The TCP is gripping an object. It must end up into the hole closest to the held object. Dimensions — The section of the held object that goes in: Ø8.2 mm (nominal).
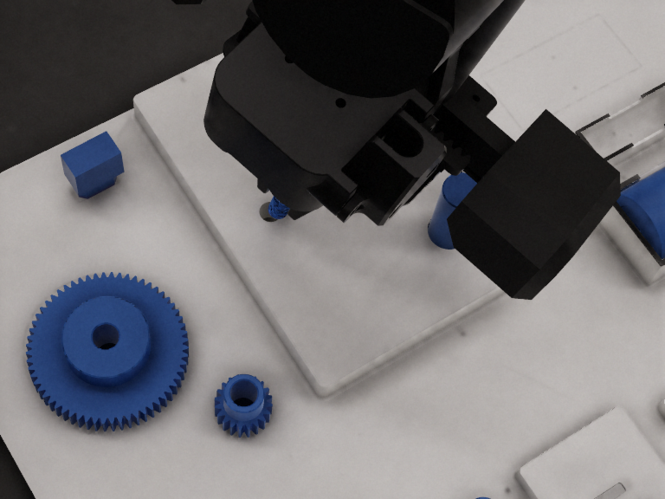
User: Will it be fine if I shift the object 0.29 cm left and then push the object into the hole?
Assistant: Not yet. Tilt the object's upper end 9.4° left and 3.0° farther from the camera, pivoting on its bottom. Then make that move, and slide it straight in.
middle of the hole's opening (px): (270, 211)
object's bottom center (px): (277, 210)
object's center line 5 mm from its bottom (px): (280, 205)
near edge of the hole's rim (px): (269, 221)
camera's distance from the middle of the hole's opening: 54.7 cm
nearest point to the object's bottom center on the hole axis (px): (270, 209)
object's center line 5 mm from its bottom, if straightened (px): (278, 205)
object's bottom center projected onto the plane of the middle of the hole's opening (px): (277, 212)
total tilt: 9.8°
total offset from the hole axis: 0.29 cm
